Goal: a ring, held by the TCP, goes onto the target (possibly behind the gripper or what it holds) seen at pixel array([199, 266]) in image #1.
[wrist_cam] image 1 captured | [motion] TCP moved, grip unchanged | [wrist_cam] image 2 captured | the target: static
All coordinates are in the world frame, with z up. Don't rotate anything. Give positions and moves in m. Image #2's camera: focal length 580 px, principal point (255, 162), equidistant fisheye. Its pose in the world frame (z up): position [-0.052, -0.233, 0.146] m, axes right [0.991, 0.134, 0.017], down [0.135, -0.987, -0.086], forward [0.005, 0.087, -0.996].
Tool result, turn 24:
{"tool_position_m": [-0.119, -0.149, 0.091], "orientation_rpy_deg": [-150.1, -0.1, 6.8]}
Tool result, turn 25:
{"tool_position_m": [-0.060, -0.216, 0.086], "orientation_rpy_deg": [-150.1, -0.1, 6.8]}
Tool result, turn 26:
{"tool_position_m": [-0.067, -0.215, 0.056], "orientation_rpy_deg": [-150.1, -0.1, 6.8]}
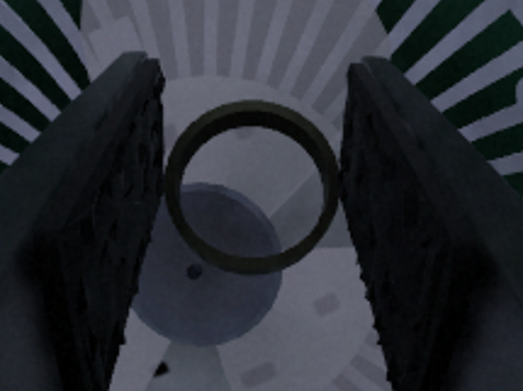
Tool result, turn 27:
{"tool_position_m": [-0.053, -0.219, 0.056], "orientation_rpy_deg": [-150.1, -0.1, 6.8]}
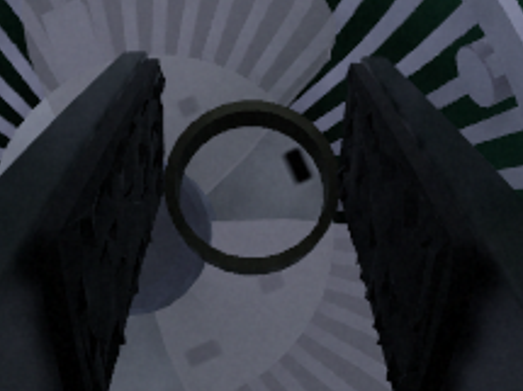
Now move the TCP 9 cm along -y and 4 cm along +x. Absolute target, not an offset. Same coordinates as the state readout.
[-0.013, -0.309, 0.056]
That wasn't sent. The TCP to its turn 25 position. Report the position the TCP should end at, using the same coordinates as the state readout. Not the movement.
[-0.060, -0.216, 0.086]
